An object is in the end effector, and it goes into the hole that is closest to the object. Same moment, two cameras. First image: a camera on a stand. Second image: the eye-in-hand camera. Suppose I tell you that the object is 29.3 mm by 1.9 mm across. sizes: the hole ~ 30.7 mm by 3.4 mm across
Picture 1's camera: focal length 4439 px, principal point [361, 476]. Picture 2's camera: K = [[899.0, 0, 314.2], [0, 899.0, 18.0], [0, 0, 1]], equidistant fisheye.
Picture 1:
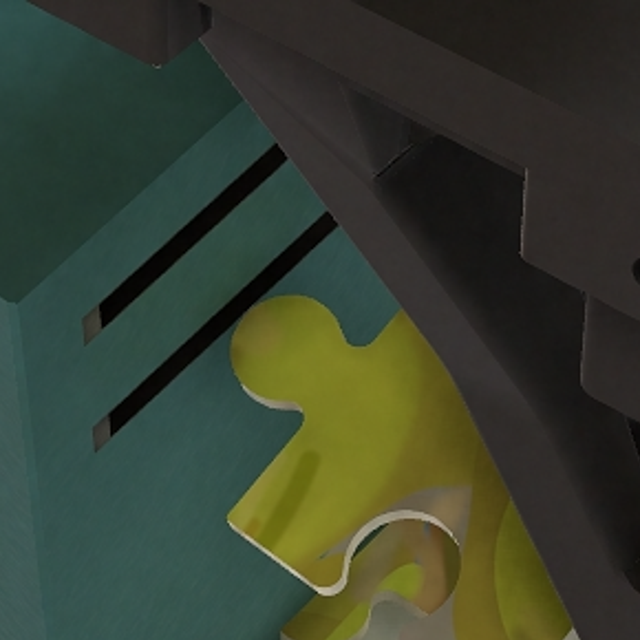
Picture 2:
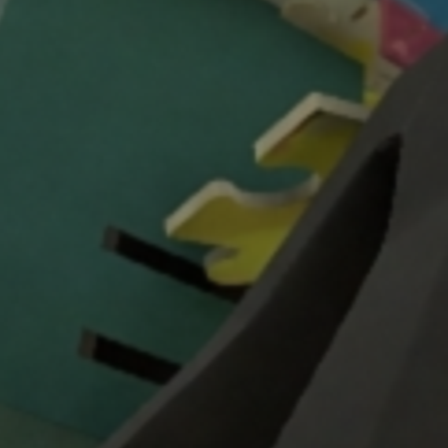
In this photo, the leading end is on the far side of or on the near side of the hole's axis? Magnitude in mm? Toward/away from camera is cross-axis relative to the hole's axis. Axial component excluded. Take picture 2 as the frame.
0.4 mm to the far side
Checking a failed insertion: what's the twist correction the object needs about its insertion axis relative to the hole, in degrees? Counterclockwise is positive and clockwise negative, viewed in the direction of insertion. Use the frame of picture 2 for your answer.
-16°
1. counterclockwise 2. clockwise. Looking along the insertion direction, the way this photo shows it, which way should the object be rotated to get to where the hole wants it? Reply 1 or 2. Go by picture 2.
2
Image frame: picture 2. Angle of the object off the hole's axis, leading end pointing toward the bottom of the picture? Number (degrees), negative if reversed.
0
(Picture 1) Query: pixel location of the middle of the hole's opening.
[233, 310]
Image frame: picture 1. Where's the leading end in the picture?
[245, 321]
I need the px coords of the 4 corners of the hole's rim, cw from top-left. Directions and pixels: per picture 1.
[108, 414], [352, 187], [352, 211], [110, 437]
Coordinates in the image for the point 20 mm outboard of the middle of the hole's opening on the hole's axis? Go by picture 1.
[415, 439]
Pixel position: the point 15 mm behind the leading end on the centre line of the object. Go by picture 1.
[381, 419]
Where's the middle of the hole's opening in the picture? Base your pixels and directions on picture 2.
[218, 284]
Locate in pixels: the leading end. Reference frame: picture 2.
[222, 277]
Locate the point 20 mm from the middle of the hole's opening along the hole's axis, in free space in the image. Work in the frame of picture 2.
[306, 222]
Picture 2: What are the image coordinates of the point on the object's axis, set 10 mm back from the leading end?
[265, 246]
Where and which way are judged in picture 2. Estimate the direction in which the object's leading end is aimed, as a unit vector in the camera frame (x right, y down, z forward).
[-0.60, 0.57, 0.56]
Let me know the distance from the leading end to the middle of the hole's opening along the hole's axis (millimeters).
1.2
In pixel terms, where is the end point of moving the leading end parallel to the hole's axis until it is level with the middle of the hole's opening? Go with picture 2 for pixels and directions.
[218, 280]
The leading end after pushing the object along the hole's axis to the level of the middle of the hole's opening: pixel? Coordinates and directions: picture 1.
[234, 313]
